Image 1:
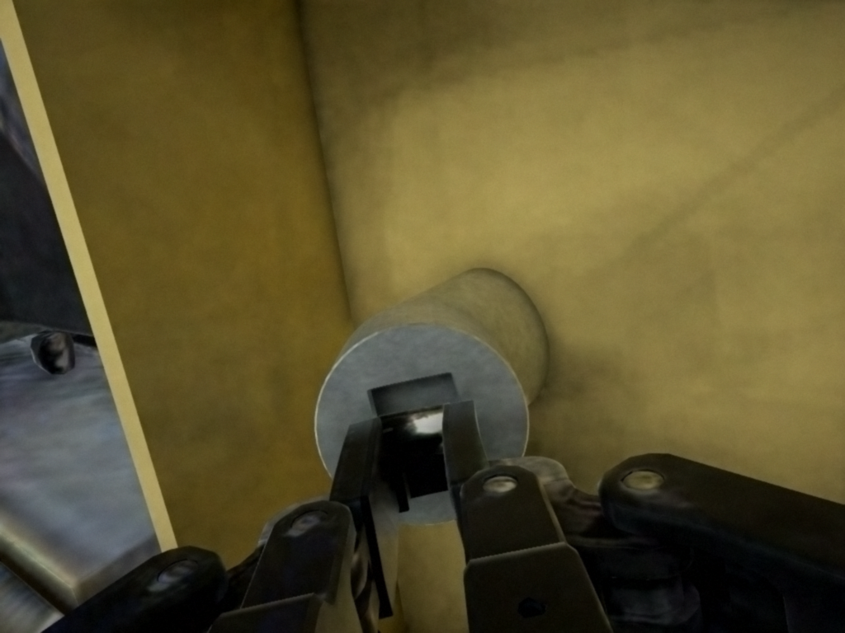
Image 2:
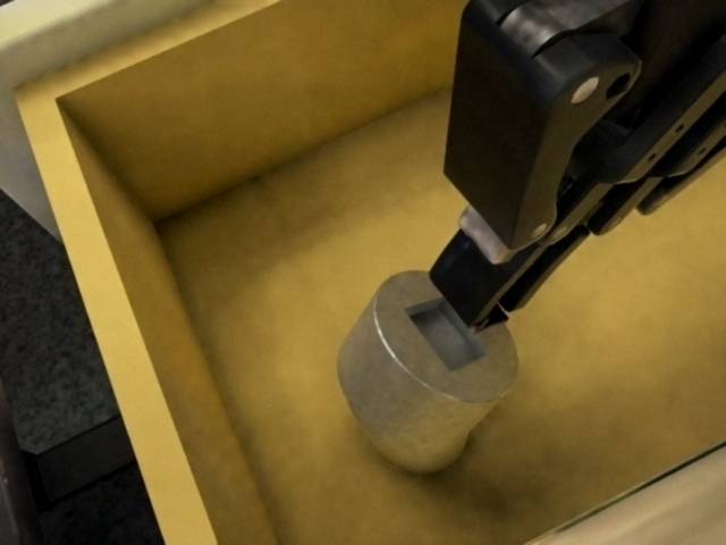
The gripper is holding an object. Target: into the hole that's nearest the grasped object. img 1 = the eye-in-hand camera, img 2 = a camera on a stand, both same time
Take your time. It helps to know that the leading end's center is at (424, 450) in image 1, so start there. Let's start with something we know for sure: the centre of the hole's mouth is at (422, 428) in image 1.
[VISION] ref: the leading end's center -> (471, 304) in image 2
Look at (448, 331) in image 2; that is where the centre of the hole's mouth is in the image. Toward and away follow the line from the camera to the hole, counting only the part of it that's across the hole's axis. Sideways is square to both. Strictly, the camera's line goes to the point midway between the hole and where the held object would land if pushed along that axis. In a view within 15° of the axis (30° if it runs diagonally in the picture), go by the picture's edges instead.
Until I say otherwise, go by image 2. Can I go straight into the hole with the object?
Yes. It's lined up and straight, so slide it straight in.

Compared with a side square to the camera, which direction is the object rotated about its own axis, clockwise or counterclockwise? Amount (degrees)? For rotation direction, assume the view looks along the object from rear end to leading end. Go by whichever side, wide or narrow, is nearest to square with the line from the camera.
clockwise, 23.3°
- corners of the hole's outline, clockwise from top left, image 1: (366, 389), (454, 370), (475, 466), (389, 483)
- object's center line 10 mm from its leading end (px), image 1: (423, 469)
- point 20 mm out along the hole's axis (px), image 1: (422, 462)
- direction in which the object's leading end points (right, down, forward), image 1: [0.02, -0.18, 0.98]
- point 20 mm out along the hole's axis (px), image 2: (479, 293)
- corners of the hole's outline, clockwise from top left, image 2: (402, 308), (447, 294), (493, 353), (449, 371)
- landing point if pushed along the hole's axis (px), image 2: (449, 330)
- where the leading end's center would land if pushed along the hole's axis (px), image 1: (424, 427)
